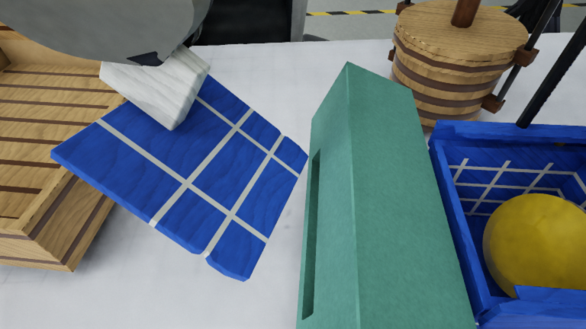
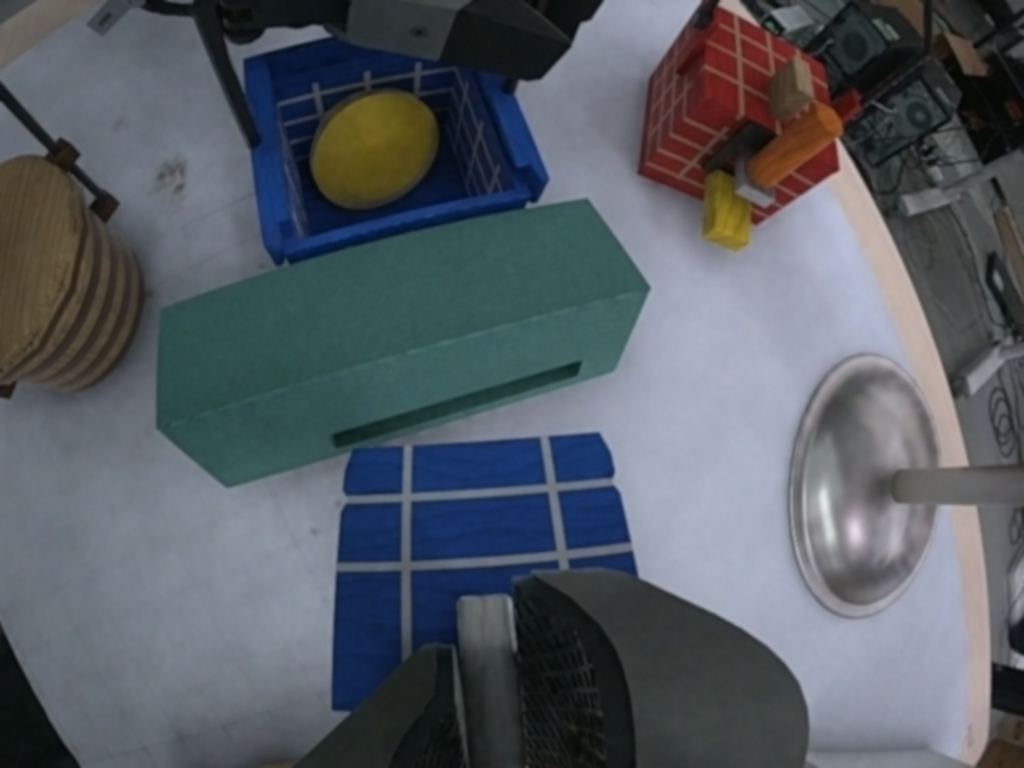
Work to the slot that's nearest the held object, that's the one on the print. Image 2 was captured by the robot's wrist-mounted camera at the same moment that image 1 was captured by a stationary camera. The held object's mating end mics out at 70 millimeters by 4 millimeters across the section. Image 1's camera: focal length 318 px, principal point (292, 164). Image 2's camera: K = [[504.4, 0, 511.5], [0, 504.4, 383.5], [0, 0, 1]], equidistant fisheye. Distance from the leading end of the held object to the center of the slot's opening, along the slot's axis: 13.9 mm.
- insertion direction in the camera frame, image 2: [-0.36, -0.82, 0.45]
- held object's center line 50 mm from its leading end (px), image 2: (489, 631)
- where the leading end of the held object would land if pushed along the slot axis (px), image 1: (314, 217)
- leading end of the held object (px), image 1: (282, 207)
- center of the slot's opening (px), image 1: (312, 219)
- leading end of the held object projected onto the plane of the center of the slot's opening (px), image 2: (459, 400)
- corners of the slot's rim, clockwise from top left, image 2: (326, 435), (583, 359), (577, 376), (335, 449)
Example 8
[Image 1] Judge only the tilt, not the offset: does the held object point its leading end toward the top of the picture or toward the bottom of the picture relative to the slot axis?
down
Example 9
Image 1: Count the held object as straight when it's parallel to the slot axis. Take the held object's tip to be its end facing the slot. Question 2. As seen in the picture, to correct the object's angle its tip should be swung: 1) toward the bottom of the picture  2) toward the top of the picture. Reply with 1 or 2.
2
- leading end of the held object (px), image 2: (476, 444)
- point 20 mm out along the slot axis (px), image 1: (266, 205)
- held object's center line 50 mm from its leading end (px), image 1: (176, 128)
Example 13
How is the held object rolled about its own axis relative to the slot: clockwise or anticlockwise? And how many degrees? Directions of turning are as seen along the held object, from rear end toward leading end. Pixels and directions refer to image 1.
anticlockwise, 1°
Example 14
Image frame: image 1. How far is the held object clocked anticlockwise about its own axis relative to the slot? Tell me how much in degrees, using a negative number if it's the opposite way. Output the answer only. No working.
1
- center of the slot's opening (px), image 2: (459, 404)
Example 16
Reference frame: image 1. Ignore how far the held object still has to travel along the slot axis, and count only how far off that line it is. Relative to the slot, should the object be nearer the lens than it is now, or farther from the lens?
Farther
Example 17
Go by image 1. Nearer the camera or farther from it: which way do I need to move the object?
Farther from it.
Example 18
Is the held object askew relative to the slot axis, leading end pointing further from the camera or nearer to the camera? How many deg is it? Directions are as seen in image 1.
nearer, 1°
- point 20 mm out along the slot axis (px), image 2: (483, 467)
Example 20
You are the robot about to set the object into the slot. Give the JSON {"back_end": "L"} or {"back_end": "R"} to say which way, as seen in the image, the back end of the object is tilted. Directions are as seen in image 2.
{"back_end": "L"}
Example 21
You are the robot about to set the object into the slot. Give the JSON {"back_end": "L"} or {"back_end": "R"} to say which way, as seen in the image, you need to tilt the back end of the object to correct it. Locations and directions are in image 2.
{"back_end": "R"}
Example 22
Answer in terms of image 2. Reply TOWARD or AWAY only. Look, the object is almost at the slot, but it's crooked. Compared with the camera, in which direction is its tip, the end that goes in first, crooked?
AWAY
